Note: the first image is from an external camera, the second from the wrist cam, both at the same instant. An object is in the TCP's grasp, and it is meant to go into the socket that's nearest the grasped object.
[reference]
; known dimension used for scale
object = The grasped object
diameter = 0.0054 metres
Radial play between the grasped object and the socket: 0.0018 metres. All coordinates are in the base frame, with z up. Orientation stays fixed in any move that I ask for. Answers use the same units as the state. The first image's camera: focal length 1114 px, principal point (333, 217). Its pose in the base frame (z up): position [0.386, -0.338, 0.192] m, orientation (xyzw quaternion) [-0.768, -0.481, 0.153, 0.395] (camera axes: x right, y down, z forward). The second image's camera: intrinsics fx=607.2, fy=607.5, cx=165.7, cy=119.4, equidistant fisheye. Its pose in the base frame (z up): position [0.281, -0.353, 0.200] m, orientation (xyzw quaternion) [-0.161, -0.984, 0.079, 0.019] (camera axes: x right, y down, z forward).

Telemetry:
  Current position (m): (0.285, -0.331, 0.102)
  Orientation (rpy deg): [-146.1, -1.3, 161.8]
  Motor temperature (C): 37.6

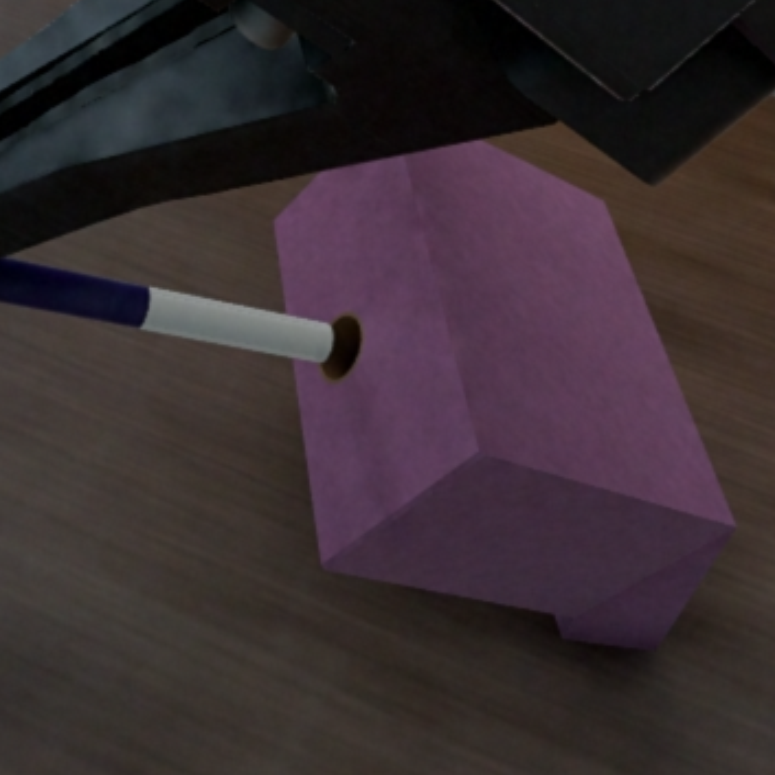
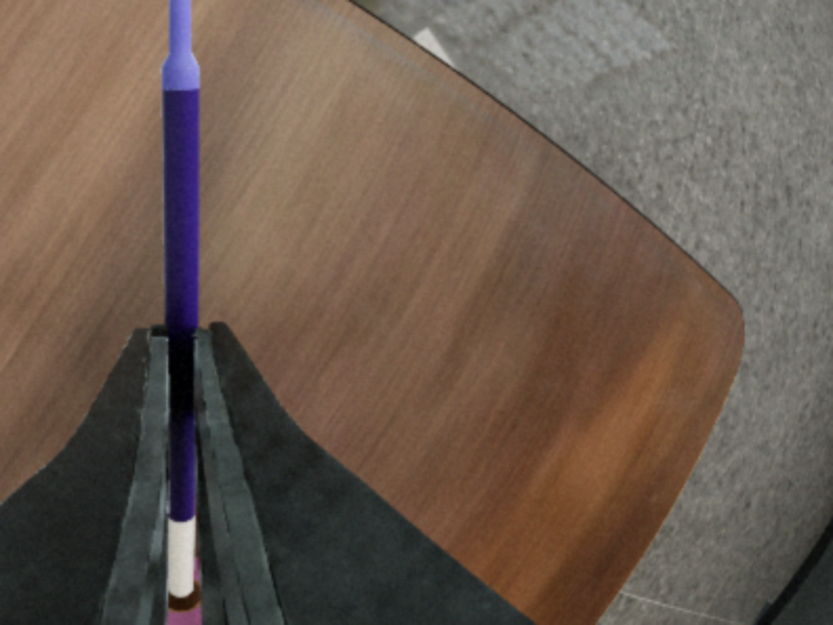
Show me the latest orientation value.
[-146.1, -1.3, 161.8]
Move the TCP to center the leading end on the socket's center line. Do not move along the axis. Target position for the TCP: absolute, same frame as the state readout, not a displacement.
(0.285, -0.331, 0.102)
